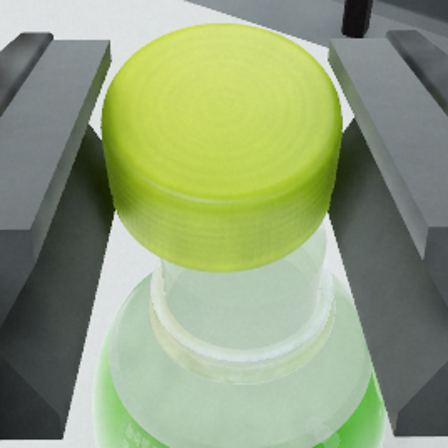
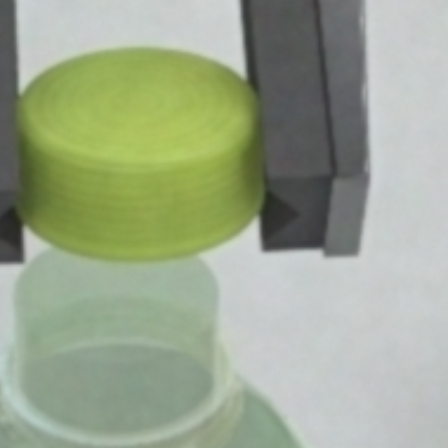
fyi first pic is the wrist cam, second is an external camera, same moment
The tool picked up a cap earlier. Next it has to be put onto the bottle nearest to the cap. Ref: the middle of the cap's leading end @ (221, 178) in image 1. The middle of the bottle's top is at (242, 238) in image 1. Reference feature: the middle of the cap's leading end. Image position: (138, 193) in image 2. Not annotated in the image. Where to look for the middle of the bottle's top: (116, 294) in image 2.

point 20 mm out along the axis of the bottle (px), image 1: (244, 135)
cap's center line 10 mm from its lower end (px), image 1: (221, 124)
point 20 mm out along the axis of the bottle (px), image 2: (113, 164)
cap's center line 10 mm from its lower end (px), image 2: (137, 122)
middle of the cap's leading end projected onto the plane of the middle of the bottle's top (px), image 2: (140, 285)
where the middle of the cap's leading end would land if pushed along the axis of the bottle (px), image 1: (222, 247)
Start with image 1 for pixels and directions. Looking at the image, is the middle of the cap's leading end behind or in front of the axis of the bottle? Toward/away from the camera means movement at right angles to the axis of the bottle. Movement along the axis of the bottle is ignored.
in front
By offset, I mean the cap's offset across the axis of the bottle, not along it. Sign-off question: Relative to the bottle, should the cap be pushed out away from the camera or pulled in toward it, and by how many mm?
Out away from the camera, 1.7 mm
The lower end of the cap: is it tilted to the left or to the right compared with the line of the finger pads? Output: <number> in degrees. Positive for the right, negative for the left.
0.5
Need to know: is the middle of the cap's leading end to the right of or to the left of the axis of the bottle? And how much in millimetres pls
3.0 mm left
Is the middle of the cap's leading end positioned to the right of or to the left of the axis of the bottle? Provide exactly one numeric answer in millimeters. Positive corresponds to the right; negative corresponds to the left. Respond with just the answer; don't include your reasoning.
-3.0
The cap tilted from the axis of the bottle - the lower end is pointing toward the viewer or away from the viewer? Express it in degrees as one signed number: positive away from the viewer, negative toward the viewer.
5.2
